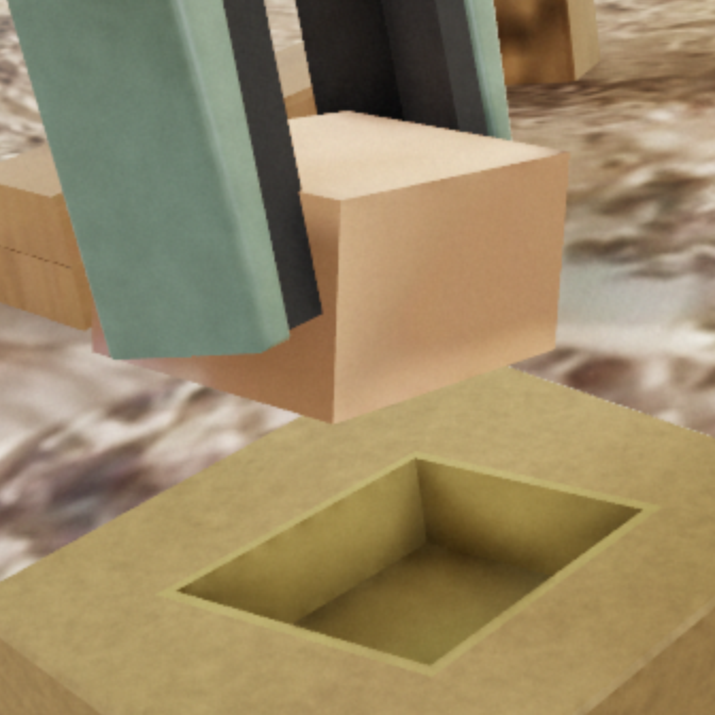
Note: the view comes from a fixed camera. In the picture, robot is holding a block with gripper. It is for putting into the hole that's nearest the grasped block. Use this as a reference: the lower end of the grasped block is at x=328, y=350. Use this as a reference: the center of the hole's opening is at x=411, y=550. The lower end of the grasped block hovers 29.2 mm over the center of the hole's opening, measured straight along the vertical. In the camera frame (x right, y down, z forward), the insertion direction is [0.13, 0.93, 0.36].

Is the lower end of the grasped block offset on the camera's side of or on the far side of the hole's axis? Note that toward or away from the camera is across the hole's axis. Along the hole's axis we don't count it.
far side
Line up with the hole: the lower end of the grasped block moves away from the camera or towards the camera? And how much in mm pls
2.4 mm towards
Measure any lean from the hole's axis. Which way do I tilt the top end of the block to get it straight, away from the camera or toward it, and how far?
Toward the camera, 4.4 degrees
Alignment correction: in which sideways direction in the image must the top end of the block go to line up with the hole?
Left
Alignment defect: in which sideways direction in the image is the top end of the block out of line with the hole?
Right
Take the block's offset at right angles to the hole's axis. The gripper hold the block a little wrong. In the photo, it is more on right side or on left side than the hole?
Left side
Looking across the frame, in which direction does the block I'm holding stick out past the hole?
To the left.
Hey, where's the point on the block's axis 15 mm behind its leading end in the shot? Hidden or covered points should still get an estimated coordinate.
x=331, y=236
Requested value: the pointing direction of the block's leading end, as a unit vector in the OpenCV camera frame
[-0.04, 0.96, 0.27]
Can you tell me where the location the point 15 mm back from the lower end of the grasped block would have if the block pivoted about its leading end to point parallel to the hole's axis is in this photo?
x=310, y=240
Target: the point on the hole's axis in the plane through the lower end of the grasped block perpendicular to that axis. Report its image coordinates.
x=383, y=350
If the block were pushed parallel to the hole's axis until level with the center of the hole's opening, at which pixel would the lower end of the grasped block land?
x=358, y=547
